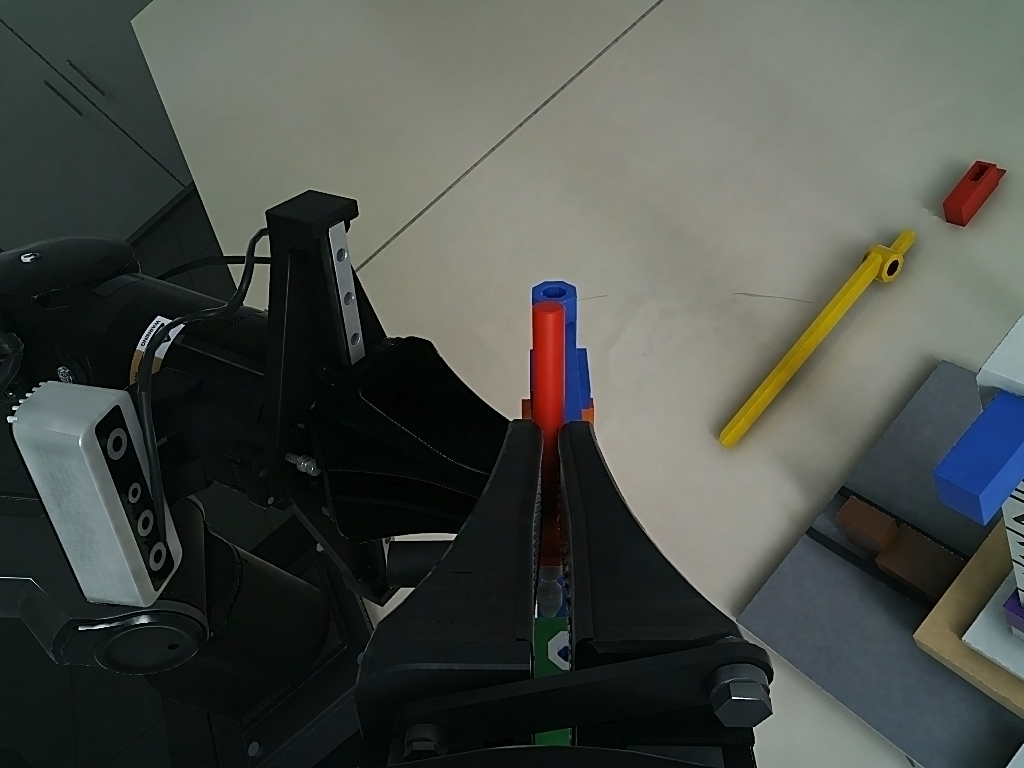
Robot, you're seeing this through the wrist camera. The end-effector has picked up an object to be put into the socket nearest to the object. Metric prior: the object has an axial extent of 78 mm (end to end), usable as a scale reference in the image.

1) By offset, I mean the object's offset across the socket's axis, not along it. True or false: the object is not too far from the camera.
False
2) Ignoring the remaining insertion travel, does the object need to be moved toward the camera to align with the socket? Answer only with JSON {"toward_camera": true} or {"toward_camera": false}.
{"toward_camera": true}
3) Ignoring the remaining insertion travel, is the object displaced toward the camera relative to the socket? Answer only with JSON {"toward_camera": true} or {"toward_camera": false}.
{"toward_camera": false}
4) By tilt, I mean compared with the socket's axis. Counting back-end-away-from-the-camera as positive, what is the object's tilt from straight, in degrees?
9.4 degrees
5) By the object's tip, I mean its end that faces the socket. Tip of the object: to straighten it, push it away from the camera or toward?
Away
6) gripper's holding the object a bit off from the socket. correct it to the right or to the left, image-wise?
to the right
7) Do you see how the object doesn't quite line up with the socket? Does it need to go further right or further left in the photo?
It needs to go further right.
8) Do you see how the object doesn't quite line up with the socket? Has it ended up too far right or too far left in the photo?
It's ended up too far left.
